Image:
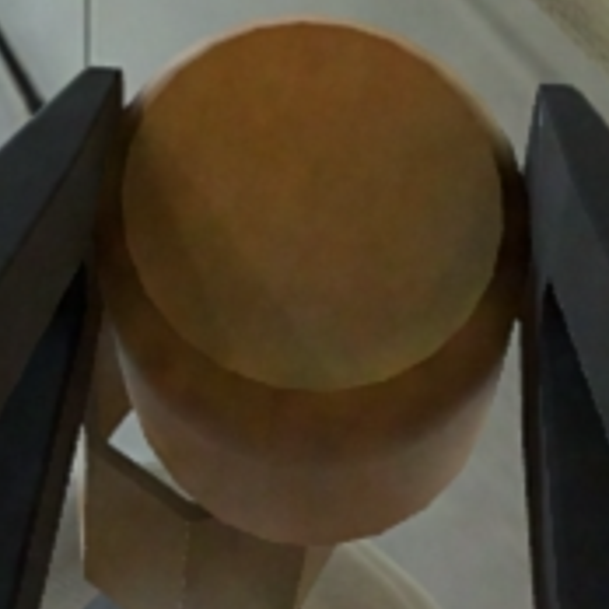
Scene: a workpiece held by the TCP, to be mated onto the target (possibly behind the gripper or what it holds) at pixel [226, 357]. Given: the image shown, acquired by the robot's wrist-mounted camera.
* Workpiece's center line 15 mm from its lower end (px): (322, 264)
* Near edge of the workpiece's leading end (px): (284, 548)
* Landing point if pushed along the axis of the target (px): (306, 361)
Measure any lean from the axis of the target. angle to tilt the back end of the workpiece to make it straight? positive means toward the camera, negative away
-11°
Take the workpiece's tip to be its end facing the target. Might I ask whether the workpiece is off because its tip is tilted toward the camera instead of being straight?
No
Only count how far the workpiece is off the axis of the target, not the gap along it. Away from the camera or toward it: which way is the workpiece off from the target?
away
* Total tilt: 11 deg
